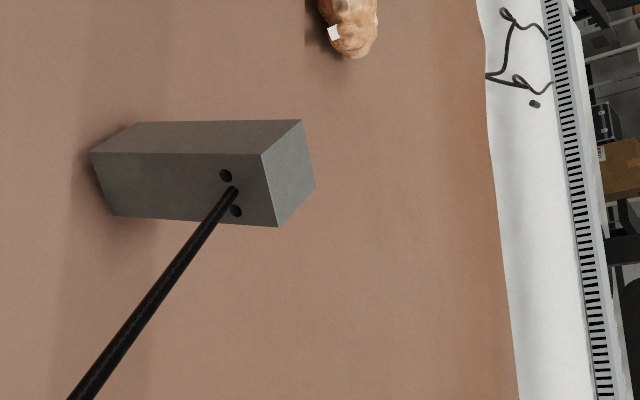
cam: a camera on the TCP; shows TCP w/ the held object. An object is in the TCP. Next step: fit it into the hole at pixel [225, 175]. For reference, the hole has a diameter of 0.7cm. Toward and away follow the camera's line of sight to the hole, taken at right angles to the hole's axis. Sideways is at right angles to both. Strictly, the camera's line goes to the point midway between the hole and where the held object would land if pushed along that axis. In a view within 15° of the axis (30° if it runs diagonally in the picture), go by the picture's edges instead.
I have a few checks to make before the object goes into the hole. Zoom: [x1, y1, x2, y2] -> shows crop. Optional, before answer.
[190, 130, 290, 230]
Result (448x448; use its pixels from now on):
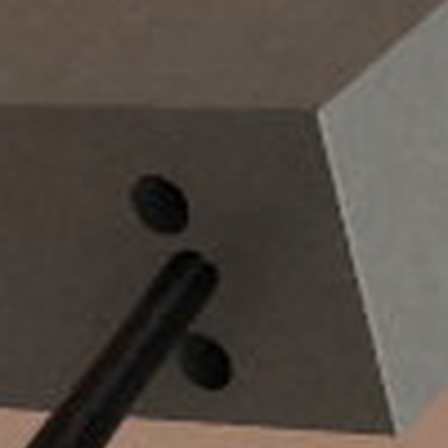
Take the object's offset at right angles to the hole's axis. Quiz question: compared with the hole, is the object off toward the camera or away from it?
Toward it
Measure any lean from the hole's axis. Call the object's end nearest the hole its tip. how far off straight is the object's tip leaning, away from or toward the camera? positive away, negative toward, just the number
+16°
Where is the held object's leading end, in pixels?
(191, 276)
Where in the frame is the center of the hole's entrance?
(160, 205)
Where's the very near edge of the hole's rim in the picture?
(179, 188)
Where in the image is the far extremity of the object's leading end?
(172, 293)
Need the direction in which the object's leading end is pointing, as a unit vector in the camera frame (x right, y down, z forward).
[0.16, -0.40, 0.90]
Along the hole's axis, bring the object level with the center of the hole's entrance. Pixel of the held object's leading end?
(216, 253)
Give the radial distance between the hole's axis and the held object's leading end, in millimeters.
7.6 mm
